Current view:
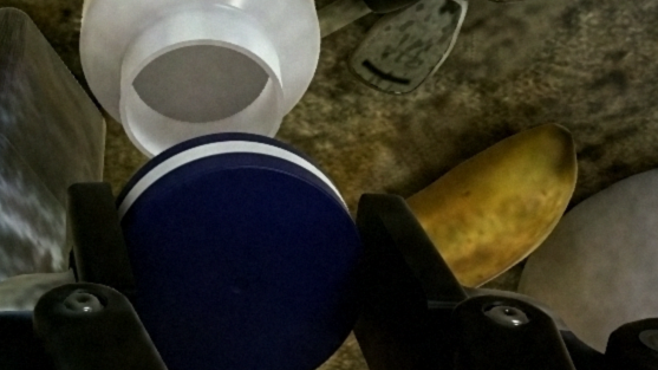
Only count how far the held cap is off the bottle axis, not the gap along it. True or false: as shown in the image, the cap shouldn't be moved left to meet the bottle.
False
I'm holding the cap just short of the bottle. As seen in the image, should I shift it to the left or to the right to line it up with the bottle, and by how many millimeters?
To the left, 3 mm
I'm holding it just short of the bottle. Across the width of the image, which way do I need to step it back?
To the left.
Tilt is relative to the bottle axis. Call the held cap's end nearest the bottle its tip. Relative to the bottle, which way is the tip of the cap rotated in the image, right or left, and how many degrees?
Left, 7 degrees
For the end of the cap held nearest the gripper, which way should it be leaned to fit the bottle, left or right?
left
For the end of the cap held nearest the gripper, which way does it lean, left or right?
right
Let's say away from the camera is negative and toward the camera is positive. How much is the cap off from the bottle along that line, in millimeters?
+1 mm
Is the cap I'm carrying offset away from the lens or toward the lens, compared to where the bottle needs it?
It's offset toward the lens.
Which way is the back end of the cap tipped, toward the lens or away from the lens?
Toward the lens
